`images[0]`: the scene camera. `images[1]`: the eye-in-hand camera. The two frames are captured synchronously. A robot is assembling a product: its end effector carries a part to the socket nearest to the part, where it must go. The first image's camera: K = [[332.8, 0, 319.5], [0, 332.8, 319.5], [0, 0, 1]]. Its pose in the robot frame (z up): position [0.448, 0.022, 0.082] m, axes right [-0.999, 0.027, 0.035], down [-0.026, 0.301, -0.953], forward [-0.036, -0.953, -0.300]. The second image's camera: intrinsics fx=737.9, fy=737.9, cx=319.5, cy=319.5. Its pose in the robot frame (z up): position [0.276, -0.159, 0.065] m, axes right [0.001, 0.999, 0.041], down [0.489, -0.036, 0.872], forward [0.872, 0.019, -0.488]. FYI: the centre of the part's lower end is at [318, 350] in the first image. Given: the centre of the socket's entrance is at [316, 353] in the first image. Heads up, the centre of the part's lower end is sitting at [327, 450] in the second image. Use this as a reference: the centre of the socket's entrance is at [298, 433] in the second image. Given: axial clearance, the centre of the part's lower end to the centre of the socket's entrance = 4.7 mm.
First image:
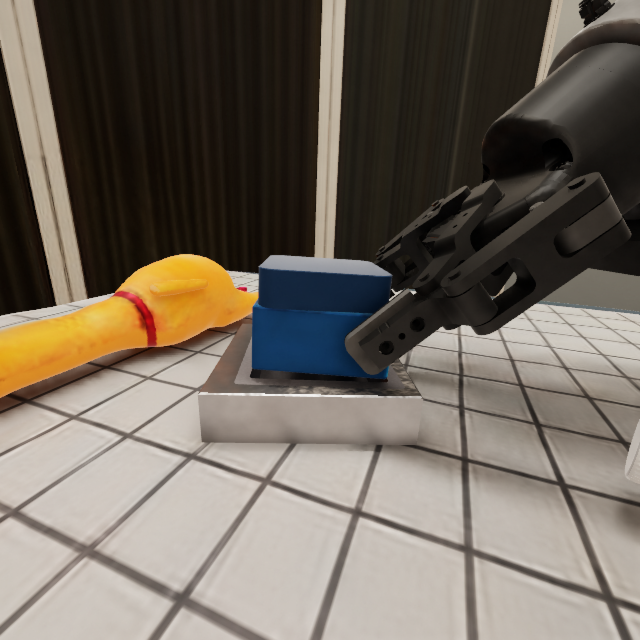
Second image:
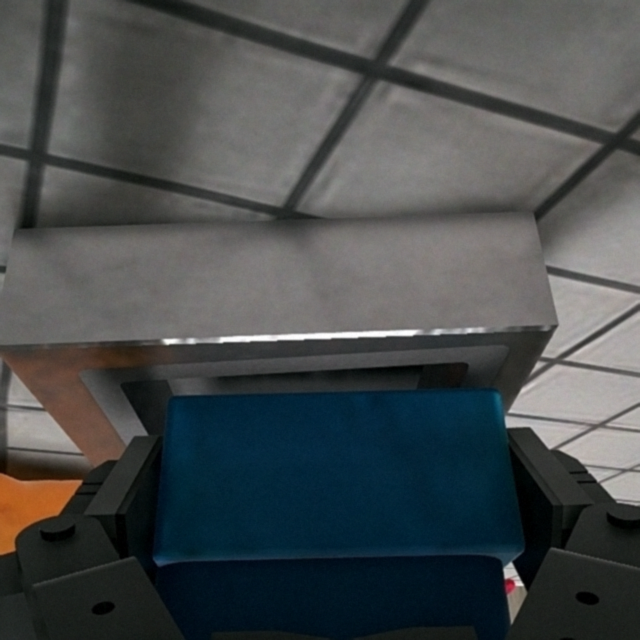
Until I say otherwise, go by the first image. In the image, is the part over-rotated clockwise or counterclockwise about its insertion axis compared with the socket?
clockwise
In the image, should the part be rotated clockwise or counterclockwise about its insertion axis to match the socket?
counterclockwise
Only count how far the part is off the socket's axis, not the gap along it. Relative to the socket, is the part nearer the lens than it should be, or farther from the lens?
Nearer
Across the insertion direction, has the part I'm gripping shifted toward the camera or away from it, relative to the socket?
It has shifted toward the camera.
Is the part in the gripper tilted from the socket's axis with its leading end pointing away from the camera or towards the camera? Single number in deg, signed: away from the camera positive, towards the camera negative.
-1
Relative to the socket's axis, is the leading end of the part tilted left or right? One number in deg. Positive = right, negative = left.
-2
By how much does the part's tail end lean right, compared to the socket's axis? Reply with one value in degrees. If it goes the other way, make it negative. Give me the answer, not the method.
2
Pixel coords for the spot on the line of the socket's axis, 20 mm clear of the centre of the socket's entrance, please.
[317, 321]
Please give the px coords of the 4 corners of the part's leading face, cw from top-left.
[267, 328], [369, 335], [387, 380], [246, 370]
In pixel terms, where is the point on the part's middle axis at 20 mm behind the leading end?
[320, 316]
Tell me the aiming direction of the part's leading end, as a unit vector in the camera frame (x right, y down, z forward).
[-0.07, 0.96, 0.28]
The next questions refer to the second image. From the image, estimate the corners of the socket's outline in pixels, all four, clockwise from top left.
[114, 376], [469, 362], [424, 473], [176, 484]
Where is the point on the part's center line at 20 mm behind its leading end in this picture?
[329, 536]
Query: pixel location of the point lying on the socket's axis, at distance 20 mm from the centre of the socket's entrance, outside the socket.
[300, 518]
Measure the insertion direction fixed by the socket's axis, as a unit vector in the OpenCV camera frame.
[-0.04, -0.87, 0.49]
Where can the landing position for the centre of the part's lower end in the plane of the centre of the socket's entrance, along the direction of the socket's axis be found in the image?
[326, 431]
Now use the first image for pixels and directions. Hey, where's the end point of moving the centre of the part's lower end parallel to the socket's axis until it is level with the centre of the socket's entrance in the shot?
[317, 357]
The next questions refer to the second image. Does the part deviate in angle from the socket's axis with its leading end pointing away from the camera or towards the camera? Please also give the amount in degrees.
2° away
